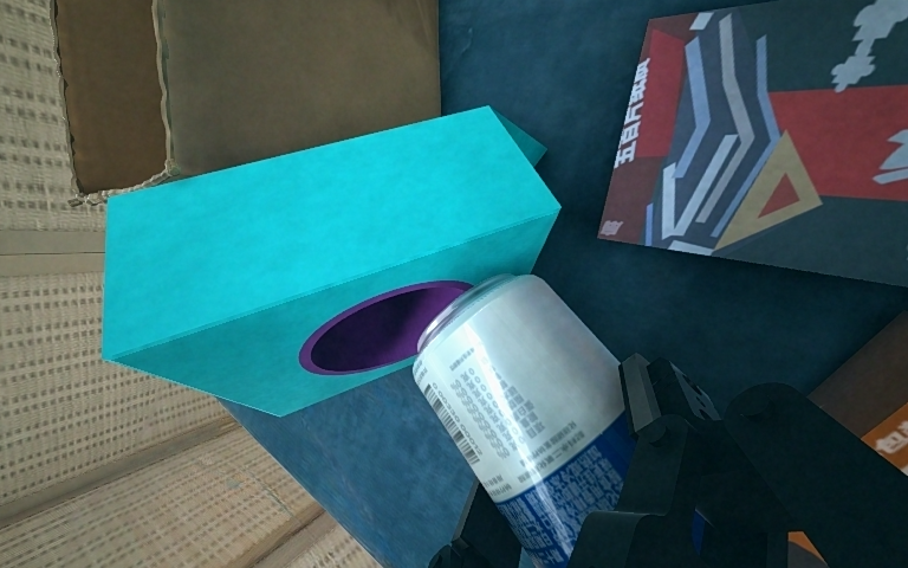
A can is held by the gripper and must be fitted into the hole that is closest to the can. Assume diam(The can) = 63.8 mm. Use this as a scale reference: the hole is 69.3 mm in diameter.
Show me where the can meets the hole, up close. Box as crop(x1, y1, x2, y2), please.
crop(180, 38, 710, 568)
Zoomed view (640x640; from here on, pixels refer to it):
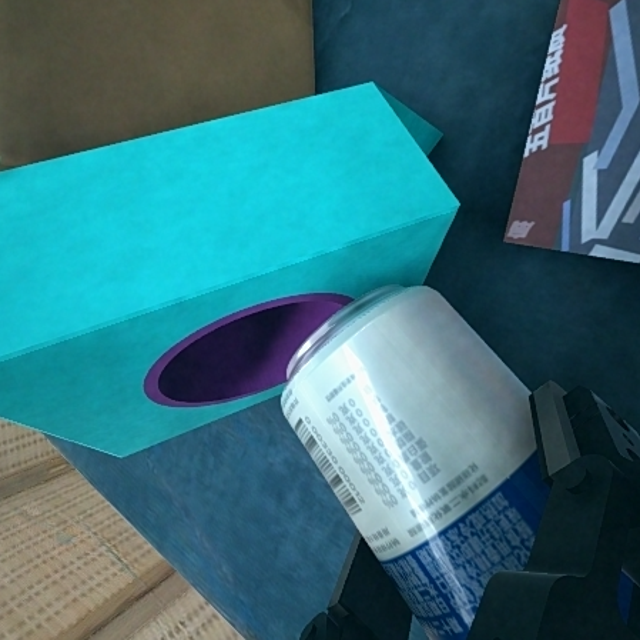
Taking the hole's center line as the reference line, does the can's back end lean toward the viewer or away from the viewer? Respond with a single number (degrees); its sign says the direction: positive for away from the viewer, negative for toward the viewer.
2
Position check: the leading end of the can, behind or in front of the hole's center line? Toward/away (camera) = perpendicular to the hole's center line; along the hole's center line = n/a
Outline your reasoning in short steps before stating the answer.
Leading end at (345, 332), hole at (262, 357)
Gap along the axis ≈ 5.7 mm
Pushed straight in, it lands at (339, 318)
Its miss has a component of 5.4 px toward the viewer
Scale that way ≈ 1.05 px/mm
Offset = 5.4 / 1.05 = 5.1 mm
So: in front
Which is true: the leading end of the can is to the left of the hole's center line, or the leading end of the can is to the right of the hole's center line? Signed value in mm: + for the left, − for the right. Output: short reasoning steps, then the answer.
Leading end at (345, 332), hole at (262, 357)
Gap along the axis ≈ 5.7 mm
Pushed straight in, it lands at (339, 318)
Its miss has a component of 85.2 px to the right
Scale that way ≈ 2.89 px/mm
Offset = 85.2 / 2.89 = 29.5 mm
So: -29.5
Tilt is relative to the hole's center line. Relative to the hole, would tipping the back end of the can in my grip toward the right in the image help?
No
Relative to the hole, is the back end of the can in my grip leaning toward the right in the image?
Yes
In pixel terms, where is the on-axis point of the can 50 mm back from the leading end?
(445, 461)
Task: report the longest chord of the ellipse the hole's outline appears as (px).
207 px
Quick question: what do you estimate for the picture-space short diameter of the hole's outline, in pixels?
74 px
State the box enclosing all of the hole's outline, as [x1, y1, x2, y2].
[157, 300, 352, 402]
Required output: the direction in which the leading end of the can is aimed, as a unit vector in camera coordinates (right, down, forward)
[-0.58, -0.73, 0.35]
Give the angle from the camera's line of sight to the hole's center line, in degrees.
69 deg
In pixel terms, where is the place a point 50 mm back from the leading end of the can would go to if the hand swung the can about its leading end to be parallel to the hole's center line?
(416, 480)
